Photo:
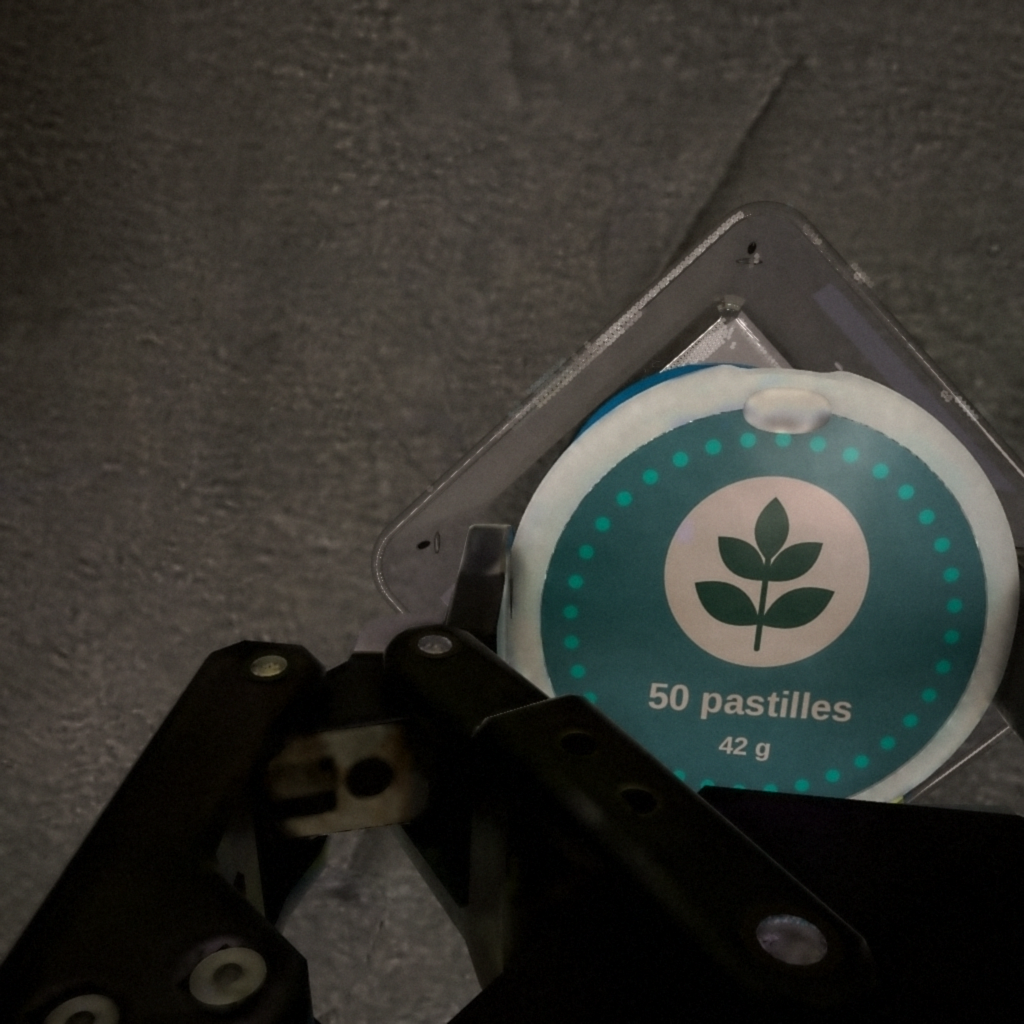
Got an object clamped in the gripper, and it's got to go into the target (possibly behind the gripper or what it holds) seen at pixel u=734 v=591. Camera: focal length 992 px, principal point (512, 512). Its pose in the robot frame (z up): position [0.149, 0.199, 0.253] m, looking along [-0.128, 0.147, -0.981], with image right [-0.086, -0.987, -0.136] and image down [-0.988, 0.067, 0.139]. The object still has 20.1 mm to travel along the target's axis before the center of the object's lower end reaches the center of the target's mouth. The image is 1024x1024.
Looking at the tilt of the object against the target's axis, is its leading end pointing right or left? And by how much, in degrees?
left, 5°
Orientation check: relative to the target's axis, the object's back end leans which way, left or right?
right
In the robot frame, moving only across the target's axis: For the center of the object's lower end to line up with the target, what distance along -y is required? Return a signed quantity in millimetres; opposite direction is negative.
-1
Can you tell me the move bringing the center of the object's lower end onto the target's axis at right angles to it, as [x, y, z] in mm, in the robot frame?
[-1.3, 1.3, 0.0]
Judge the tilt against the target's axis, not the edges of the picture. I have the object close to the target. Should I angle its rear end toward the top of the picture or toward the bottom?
Top
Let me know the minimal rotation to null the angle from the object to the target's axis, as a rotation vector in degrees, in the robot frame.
[-4, 9, 0]
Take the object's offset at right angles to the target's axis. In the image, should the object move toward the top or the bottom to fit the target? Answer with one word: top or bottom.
bottom
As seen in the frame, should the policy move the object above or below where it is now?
Below
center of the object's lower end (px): (753, 611)
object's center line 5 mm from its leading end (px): (759, 623)
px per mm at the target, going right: 5.8
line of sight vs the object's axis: 24°
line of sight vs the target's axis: 13°
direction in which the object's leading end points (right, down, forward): [0.06, -0.28, 0.96]
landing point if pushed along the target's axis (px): (741, 584)
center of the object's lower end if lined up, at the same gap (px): (745, 619)
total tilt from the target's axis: 9°
